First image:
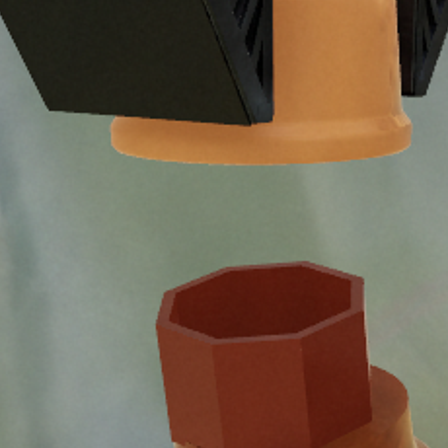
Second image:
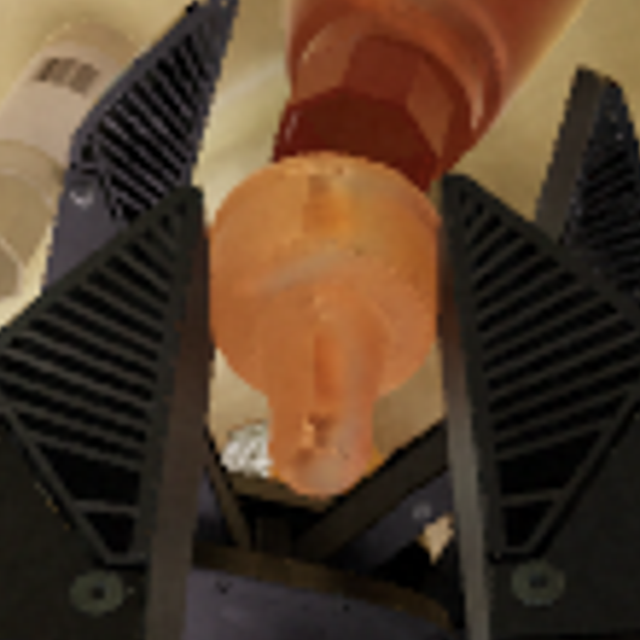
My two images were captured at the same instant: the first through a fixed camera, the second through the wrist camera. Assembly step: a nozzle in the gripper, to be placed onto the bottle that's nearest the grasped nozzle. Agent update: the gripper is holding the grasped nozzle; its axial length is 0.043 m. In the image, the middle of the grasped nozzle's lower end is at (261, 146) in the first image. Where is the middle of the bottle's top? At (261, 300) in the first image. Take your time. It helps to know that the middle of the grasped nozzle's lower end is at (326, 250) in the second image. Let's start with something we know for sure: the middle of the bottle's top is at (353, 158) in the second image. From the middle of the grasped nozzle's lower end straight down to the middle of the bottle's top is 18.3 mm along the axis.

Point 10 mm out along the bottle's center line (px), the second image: (339, 199)
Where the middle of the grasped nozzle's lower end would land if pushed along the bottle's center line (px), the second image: (352, 171)
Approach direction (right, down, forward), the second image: [0.18, -0.52, 0.83]
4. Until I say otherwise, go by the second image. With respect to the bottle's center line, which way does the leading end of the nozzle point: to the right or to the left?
Left
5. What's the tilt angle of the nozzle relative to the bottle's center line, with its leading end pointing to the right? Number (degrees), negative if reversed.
-11
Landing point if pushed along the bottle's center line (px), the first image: (277, 303)
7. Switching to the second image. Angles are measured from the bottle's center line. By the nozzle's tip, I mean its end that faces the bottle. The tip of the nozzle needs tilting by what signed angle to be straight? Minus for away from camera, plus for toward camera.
+4°
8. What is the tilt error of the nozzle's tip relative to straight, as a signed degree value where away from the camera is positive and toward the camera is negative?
+4°
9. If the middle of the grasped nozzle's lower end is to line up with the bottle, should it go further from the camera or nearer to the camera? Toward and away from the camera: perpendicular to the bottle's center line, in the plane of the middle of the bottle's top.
Nearer
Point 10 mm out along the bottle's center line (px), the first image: (252, 216)
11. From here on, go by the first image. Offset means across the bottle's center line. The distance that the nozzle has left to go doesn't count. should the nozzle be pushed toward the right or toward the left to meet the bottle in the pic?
toward the left
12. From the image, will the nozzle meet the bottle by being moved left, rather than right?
Yes
